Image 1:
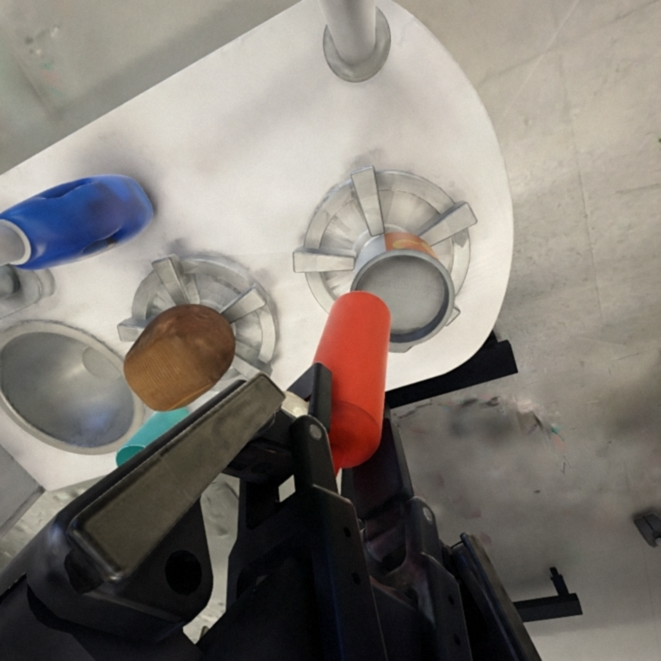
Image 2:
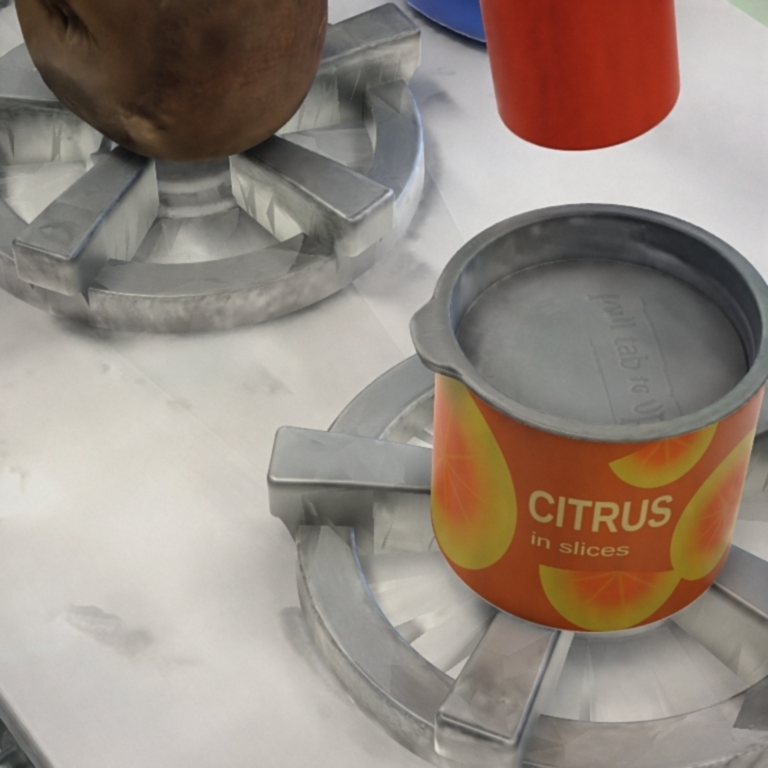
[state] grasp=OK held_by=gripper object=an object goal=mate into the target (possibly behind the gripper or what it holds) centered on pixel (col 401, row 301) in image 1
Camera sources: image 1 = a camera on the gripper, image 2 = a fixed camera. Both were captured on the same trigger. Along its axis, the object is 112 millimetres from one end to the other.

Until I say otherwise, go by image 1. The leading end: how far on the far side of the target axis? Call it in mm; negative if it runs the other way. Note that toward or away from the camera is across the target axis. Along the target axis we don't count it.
-6
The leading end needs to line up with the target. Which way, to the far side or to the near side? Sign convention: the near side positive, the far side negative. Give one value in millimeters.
-6
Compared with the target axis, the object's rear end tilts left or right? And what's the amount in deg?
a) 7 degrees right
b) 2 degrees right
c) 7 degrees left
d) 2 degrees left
c
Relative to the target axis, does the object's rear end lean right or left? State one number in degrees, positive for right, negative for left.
-7
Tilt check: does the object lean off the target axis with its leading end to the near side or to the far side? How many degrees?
Near side, 8 degrees
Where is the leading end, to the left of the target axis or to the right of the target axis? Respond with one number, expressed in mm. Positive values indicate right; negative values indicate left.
-25
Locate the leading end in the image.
(360, 316)
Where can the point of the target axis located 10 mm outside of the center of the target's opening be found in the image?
(402, 307)
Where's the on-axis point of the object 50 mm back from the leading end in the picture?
(347, 375)
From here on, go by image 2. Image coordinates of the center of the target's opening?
(605, 314)
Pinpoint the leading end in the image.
(588, 101)
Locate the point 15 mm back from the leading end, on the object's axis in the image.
(580, 32)
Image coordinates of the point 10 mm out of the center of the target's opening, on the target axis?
(609, 275)
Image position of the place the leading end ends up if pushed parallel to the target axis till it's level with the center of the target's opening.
(576, 226)
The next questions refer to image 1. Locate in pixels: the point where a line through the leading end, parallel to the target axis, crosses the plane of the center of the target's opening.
(360, 296)
